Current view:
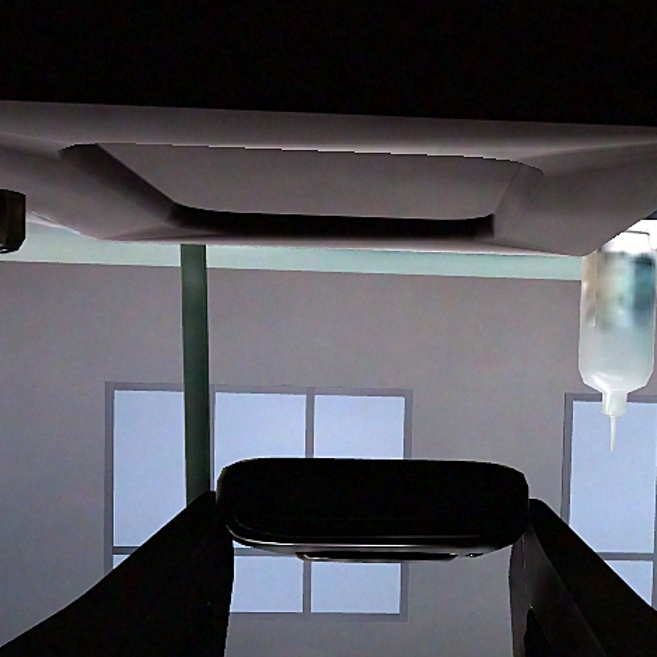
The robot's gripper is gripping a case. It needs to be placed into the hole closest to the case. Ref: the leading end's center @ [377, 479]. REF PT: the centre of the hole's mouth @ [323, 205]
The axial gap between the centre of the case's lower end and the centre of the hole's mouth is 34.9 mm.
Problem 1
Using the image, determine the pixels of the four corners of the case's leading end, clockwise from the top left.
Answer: [205, 453], [537, 460], [496, 496], [264, 492]
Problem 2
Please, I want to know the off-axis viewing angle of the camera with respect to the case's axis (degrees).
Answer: 83
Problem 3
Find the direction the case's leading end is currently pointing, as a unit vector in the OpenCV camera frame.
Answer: [0.01, -0.98, 0.18]
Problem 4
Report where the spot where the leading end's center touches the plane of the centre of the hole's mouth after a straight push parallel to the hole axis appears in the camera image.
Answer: [383, 228]
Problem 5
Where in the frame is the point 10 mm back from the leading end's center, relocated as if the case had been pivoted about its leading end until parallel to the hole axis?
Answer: [376, 549]
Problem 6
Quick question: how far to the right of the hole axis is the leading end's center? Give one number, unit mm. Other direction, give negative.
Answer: 8
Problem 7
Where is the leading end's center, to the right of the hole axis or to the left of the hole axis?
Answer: right
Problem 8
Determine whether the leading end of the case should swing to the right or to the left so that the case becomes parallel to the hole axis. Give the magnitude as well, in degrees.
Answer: 1 degree left
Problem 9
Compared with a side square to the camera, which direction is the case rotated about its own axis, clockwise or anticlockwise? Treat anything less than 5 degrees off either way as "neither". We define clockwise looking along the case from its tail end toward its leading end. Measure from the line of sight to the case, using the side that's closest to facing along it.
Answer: neither
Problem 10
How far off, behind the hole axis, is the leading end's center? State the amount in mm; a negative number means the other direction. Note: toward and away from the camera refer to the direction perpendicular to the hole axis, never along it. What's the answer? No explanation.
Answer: 16
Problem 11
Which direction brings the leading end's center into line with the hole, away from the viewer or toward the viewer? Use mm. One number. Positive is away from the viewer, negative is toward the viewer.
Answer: -16
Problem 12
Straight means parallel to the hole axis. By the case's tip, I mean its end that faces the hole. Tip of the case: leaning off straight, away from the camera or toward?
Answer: Away
